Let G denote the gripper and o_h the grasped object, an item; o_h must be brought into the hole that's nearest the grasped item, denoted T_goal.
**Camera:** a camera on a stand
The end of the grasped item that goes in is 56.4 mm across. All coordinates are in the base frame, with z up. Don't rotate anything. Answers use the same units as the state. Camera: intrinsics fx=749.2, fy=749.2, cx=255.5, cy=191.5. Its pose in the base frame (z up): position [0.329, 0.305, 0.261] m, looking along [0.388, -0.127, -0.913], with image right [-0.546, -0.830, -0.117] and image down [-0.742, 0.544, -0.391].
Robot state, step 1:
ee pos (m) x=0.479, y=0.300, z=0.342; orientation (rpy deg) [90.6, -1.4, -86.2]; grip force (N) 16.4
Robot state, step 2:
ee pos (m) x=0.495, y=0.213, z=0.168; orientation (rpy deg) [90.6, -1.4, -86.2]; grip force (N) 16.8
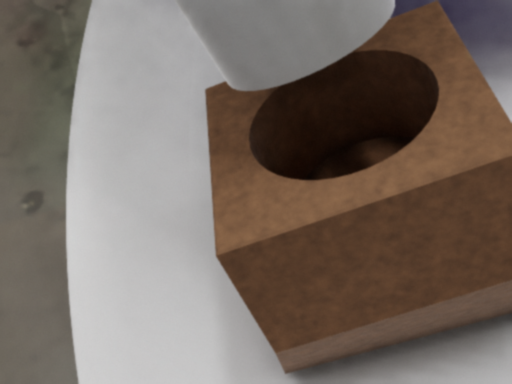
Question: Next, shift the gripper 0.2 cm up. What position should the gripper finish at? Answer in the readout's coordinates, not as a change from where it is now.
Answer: x=0.495, y=0.213, z=0.170

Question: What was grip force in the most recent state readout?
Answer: 16.8 N
